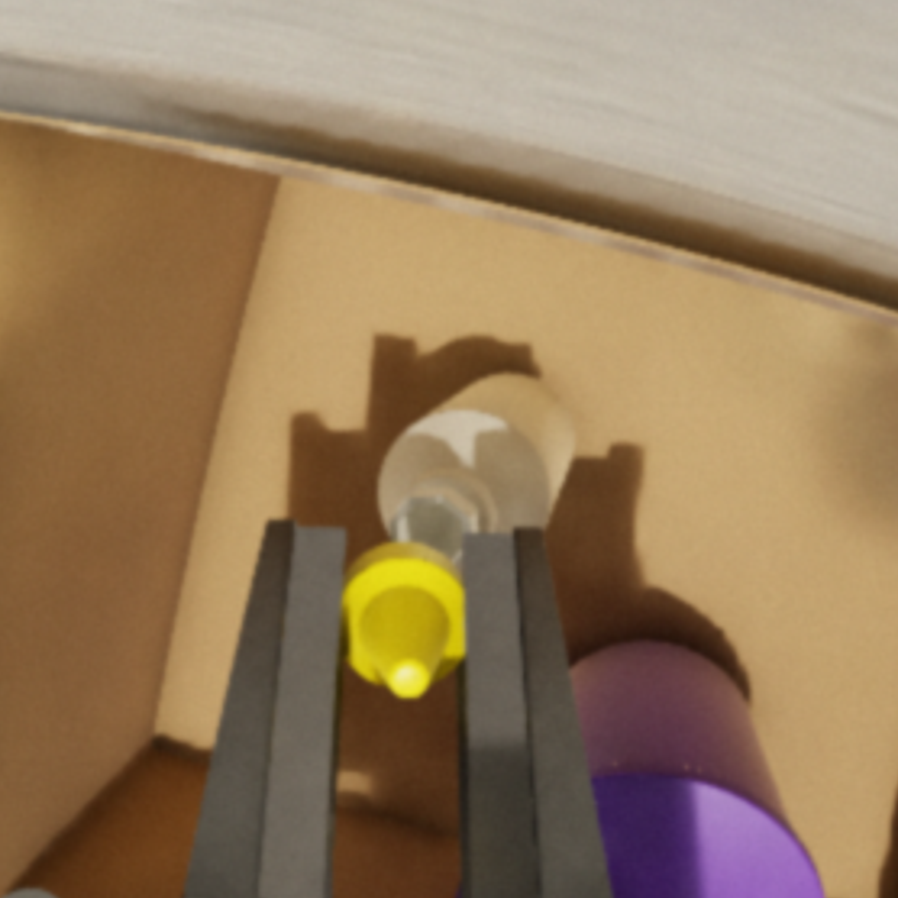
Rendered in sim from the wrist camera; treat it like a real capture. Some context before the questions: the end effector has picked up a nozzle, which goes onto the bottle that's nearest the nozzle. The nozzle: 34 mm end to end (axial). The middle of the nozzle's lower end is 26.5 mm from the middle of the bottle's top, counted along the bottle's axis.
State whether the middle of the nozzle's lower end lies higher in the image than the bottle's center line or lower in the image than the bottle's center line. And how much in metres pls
lower, 0.0041 m
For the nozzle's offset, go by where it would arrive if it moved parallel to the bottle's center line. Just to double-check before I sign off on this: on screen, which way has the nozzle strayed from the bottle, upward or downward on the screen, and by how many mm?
Downward, 4.1 mm
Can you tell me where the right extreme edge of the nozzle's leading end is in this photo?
(467, 601)
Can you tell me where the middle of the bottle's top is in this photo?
(430, 537)
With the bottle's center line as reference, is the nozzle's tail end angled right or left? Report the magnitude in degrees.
right, 13.2°
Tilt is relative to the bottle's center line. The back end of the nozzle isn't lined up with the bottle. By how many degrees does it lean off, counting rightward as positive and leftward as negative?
+13.2°
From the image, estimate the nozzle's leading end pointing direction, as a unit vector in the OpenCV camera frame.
[-0.11, -0.26, 0.96]
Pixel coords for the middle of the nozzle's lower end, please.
(402, 603)
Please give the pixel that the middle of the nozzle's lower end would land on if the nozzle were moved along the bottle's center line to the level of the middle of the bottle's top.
(434, 560)
